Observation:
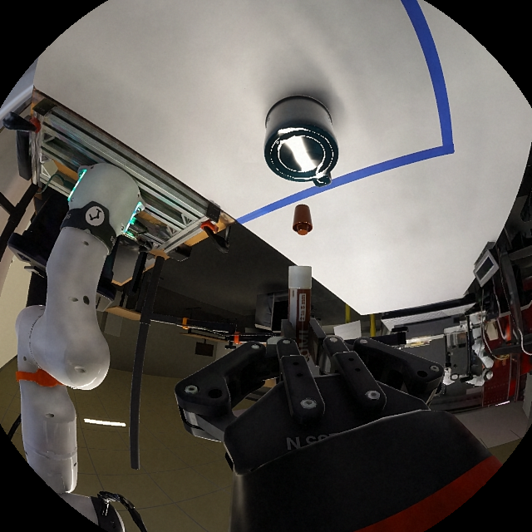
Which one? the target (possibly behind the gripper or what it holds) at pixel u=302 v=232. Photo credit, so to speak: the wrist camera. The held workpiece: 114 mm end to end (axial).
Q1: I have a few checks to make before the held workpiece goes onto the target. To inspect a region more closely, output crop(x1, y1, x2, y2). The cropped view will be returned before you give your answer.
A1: crop(230, 200, 360, 330)
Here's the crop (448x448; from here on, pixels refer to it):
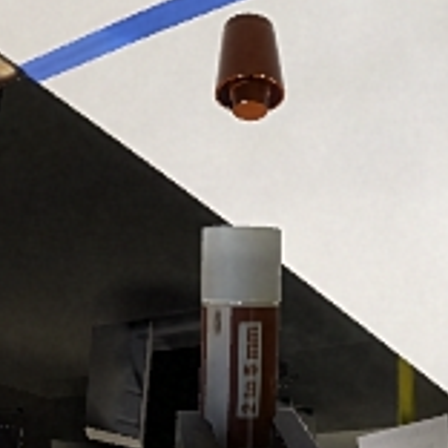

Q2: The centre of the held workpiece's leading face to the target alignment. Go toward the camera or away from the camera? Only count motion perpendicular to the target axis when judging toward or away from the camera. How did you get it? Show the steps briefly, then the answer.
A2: Leading end at [242, 228], target at [250, 111]
Gap along the axis ≈ 37.6 mm
Pushed straight on, it lands at [242, 91]
Its miss has a component of 19.8 px toward the camera
Scale that way ≈ 2.23 px/mm
Offset = 19.8 / 2.23 = 8.9 mm
Answer: Away

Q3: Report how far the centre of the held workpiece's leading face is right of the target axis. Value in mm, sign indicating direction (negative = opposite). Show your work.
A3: Leading end at [242, 228], target at [250, 111]
Gap along the axis ≈ 37.6 mm
Pushed straight on, it lands at [242, 91]
Its miss has a component of 8.0 px left
Scale that way ≈ 3.91 px/mm
Offset = 8.0 / 3.91 = 2.0 mm
Answer: -2.0

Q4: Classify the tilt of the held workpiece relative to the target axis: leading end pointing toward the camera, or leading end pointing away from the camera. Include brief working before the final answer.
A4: If it were straight, the held workpiece would be seen about 65° from end-on
It's seen about 86° from end-on
Its tail end leans 86 - 65 = 21° away from the camera, so its leading end points toward the camera
Answer: Toward

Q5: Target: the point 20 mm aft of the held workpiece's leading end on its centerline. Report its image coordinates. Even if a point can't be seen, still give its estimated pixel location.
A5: [240, 317]

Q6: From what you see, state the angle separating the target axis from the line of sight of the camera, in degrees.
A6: 56

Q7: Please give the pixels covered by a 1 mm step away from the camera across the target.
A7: 2.1

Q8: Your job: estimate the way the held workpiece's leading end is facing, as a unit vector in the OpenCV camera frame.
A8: [0.02, -1.00, 0.07]

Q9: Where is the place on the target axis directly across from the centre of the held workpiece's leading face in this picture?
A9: [250, 244]
